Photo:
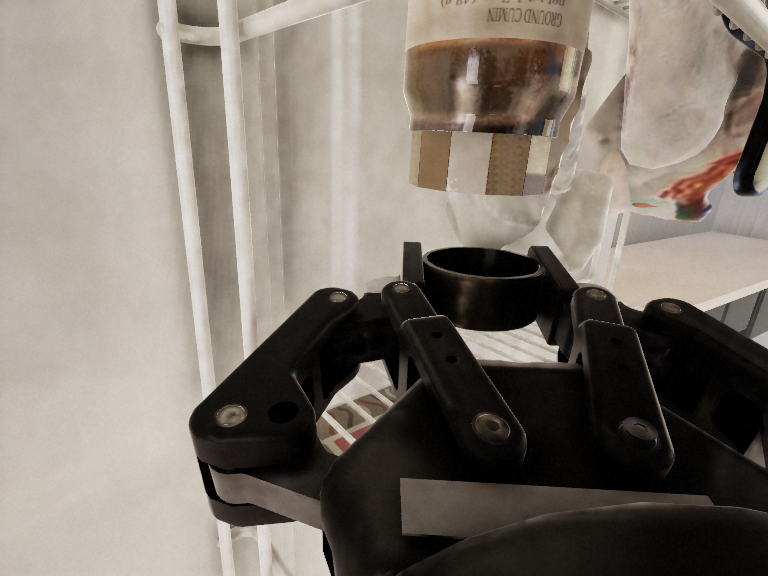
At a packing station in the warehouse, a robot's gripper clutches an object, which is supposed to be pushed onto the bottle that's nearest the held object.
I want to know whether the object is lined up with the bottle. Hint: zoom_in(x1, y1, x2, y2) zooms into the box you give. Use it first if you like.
zoom_in(360, 130, 600, 370)
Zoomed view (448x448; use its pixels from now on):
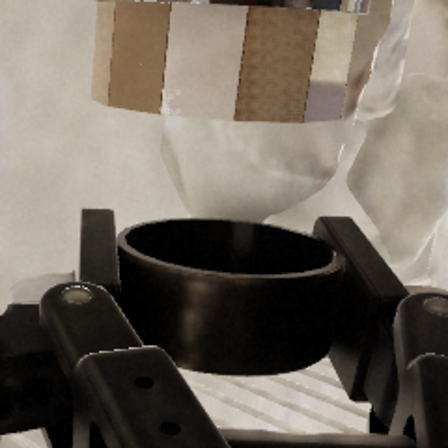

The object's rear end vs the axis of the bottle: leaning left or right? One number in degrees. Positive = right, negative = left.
1

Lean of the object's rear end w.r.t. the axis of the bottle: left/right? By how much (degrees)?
1° right

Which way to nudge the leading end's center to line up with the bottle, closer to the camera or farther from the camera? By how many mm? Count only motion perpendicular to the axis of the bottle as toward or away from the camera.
Can't tell exactly from this view: probably between 35.0 mm closer and 21.0 mm closer. A closer look or another angle would help.

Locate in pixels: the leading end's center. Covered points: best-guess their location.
(227, 243)

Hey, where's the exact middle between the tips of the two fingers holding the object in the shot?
(205, 249)

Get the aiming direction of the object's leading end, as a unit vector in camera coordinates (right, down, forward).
[0.03, -0.94, -0.33]

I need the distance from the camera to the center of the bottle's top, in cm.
12.9 cm

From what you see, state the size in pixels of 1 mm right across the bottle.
6.5

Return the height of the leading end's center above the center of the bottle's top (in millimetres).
27.6

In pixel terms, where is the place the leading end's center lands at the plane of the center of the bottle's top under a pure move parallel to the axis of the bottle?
(246, 98)

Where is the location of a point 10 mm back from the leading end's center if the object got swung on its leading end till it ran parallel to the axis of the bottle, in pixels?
(221, 291)
